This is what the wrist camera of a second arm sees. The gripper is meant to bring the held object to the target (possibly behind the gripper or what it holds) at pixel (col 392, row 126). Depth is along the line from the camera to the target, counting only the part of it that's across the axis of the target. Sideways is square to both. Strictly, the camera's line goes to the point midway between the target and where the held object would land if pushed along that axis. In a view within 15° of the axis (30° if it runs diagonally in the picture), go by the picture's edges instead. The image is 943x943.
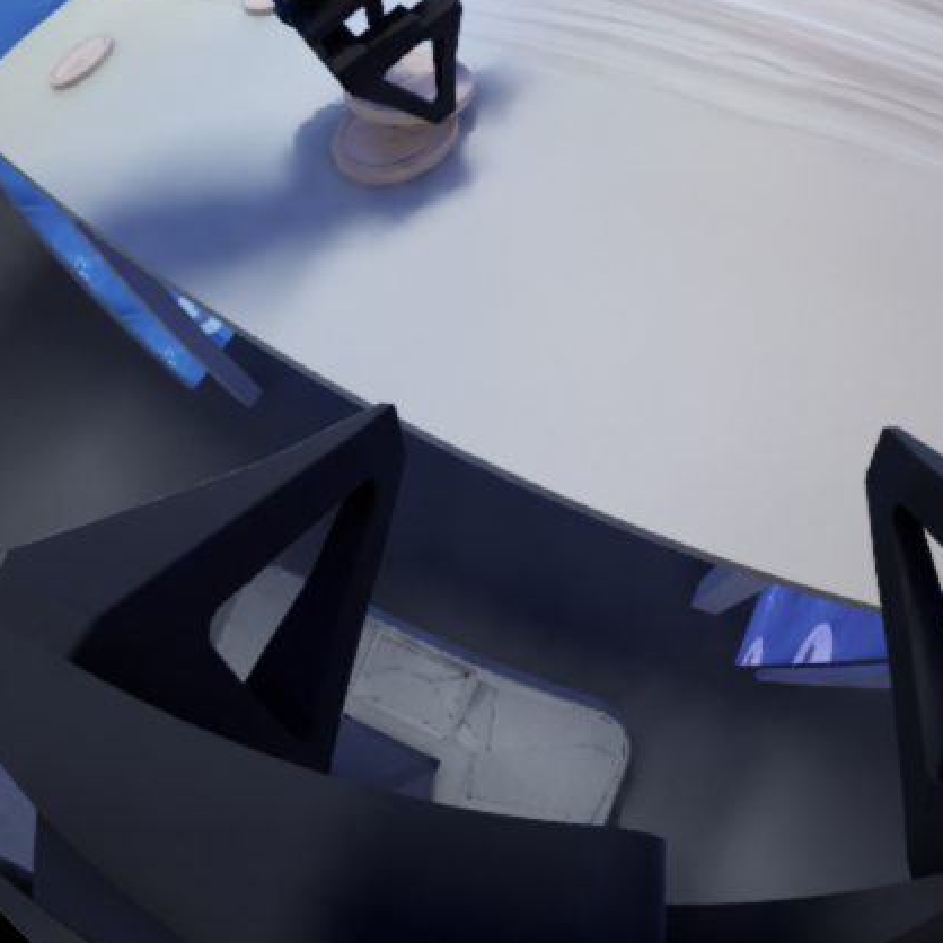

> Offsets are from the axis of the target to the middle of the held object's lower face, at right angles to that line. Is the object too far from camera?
Yes
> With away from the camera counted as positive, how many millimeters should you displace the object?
-12.6 mm
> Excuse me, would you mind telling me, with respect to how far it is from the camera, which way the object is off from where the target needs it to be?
Too far from the camera
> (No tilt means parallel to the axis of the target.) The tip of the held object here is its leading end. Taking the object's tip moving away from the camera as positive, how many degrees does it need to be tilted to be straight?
6°
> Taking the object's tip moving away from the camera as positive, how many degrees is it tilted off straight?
-6°
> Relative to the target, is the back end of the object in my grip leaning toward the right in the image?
Yes
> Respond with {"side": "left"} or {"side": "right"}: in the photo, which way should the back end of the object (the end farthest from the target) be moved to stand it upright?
{"side": "left"}
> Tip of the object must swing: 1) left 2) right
2
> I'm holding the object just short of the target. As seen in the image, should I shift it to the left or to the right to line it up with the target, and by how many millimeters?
To the left, 15.1 mm
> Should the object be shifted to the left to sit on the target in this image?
Yes
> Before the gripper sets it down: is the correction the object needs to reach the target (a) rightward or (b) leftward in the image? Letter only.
b
